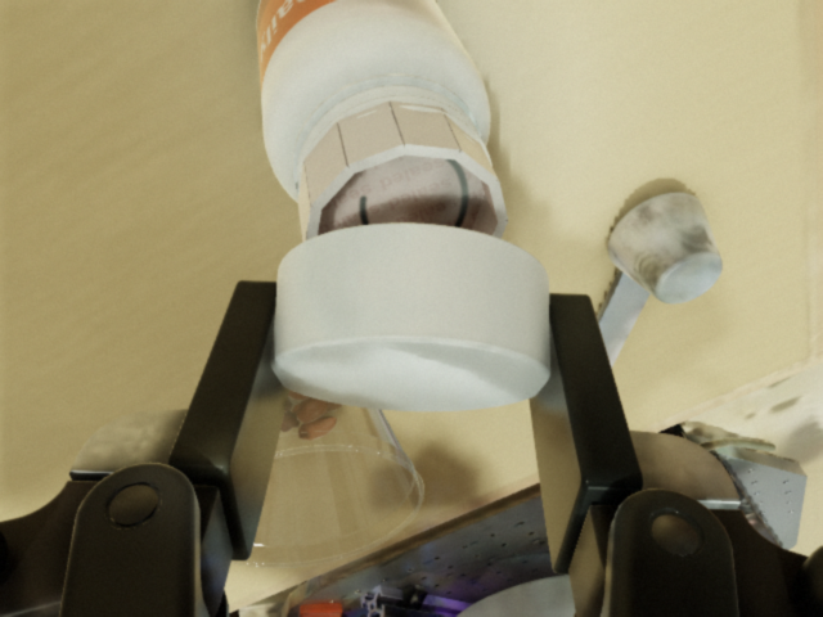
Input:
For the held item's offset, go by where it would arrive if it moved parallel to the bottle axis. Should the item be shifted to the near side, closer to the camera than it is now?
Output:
No
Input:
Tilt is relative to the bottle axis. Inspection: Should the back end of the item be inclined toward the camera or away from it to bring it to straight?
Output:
The back end should be inclined 21° toward the camera.
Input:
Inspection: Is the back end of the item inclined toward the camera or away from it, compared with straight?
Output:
The back end is inclined 21° away from the camera.
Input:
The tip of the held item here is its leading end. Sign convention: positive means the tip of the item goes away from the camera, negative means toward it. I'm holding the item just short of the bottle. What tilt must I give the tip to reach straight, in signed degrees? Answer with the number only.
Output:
21
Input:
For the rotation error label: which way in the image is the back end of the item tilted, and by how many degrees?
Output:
Left, 17°
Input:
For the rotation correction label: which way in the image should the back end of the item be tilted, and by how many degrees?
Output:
Right, 17°
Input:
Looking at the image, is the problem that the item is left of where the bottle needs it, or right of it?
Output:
It's left of it.
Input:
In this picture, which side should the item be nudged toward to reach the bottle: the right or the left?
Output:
It should be nudged toward the right.
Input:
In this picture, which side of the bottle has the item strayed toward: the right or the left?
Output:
It has strayed toward the left.
